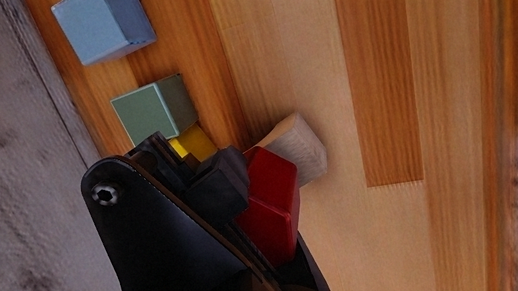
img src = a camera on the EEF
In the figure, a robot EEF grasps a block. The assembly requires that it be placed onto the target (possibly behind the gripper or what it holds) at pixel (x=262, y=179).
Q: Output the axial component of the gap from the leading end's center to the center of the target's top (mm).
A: 7.7 mm
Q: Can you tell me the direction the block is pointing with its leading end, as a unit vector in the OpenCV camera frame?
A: [0.18, -0.37, 0.91]
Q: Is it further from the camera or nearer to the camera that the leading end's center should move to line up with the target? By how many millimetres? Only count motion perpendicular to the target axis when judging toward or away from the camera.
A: further, 1.9 mm
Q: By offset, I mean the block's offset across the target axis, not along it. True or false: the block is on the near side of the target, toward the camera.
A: True
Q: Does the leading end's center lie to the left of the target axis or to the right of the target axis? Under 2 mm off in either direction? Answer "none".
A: none
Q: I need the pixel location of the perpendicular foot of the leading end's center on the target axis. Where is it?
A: (259, 187)
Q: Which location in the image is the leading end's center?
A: (260, 184)
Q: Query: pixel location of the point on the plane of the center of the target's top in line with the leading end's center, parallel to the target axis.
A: (263, 177)
